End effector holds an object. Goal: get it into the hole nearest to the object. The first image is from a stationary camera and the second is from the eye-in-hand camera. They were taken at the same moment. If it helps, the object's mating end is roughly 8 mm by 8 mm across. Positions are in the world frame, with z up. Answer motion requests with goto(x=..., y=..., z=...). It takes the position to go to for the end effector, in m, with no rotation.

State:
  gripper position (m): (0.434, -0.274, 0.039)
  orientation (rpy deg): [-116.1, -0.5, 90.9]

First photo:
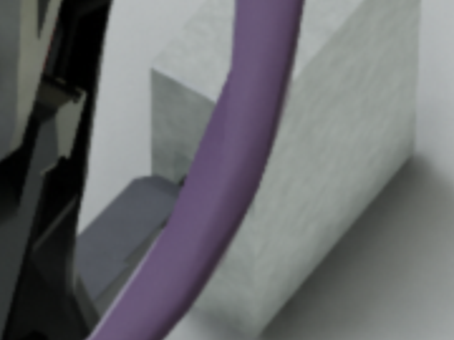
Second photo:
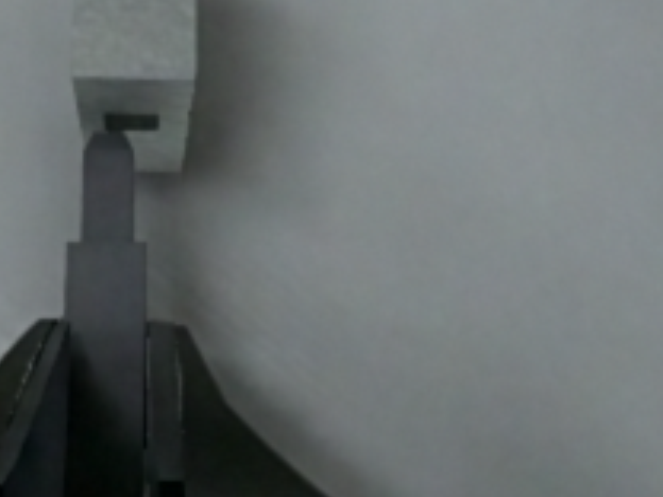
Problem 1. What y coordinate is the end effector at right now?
-0.274
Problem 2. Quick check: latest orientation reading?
[-116.1, -0.5, 90.9]
